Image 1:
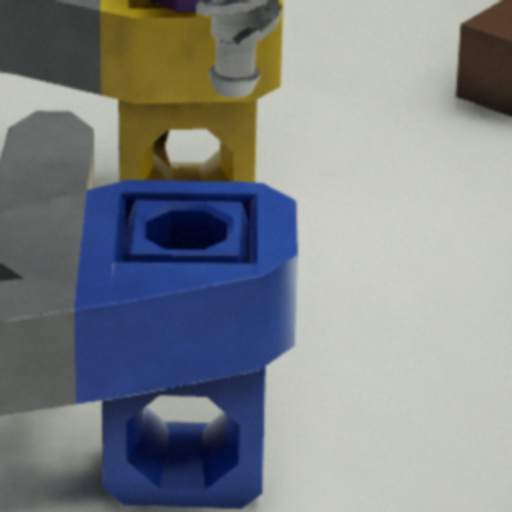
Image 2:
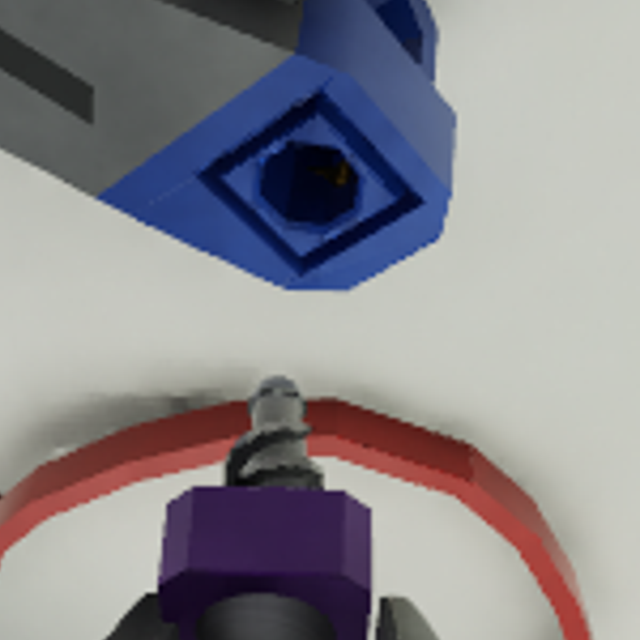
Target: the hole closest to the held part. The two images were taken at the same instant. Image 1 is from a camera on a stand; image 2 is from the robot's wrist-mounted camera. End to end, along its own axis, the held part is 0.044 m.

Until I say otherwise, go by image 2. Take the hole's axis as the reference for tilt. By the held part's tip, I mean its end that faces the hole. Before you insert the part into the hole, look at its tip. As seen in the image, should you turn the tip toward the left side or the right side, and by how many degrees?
The right side, 4.3 degrees

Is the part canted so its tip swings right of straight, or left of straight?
Left

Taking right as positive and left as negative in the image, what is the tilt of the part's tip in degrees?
-4.3°

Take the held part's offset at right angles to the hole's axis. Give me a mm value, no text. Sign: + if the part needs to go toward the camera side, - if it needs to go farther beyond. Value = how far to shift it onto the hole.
9

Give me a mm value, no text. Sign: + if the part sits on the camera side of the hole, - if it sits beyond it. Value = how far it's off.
-9

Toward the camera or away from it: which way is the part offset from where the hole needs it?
Away
